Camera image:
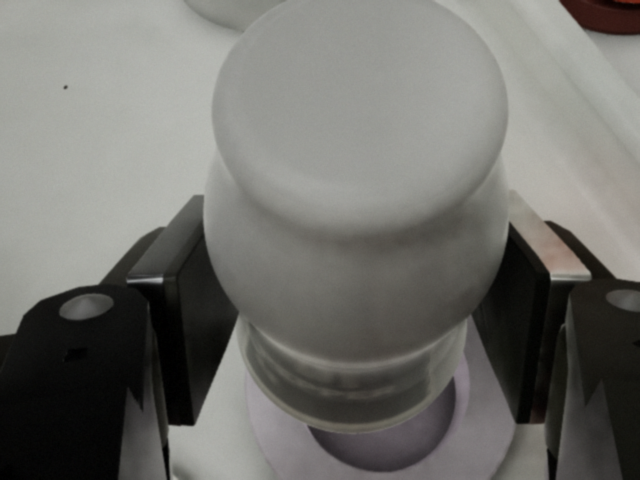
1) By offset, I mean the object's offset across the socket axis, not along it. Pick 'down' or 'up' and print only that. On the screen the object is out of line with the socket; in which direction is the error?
up
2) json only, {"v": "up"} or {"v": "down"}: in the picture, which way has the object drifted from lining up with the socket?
{"v": "up"}
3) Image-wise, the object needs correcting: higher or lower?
Lower
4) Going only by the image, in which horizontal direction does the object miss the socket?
Leftward
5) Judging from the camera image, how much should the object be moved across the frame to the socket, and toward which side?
7.4 mm toward the right
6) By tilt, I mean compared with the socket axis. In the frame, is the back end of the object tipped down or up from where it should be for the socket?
up
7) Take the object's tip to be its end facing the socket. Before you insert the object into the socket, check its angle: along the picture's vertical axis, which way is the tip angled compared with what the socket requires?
Down
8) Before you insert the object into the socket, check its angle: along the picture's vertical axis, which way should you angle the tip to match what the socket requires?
Up
